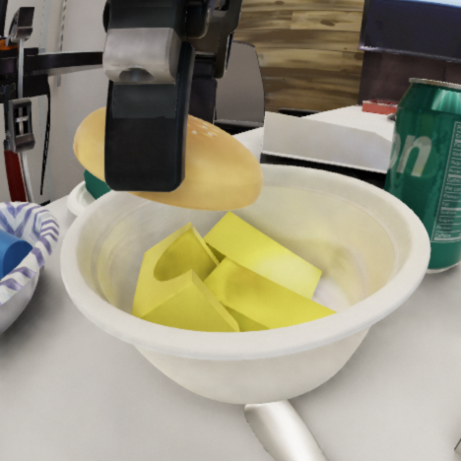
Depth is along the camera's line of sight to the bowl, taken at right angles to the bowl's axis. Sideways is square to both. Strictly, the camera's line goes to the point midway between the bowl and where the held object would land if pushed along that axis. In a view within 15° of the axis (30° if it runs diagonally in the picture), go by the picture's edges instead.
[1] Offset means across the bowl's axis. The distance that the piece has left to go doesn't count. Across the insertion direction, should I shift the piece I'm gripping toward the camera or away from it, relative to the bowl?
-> I should shift it away from the camera.
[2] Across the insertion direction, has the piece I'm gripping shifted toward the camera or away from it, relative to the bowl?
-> It has shifted toward the camera.
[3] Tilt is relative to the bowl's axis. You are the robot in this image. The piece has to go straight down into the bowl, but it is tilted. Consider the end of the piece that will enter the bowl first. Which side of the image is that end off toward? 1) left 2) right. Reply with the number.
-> 1
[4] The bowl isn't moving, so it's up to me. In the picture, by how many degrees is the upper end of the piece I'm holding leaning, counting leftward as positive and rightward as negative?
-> -20°
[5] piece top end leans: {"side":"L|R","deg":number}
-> {"side":"R","deg":20}
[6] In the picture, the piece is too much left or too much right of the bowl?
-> Too much left
